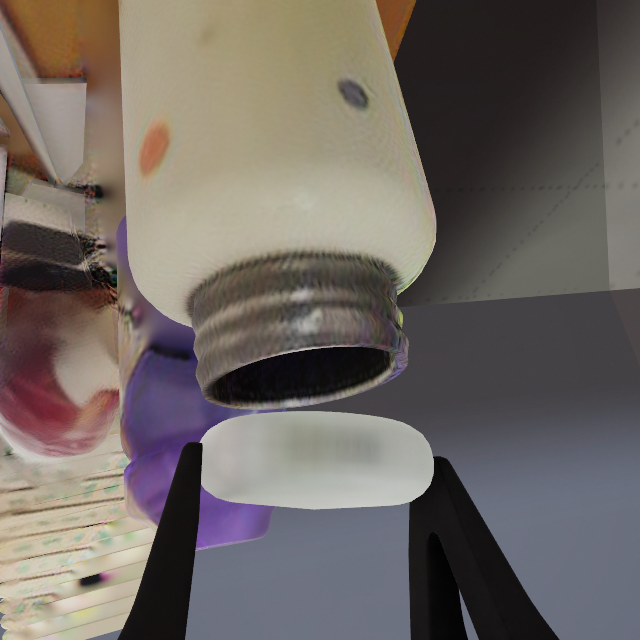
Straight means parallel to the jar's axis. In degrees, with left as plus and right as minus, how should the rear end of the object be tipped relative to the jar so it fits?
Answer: -10°

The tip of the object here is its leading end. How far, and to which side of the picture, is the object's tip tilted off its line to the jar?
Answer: 10° to the right

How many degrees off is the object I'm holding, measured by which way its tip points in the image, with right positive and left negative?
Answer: 10°
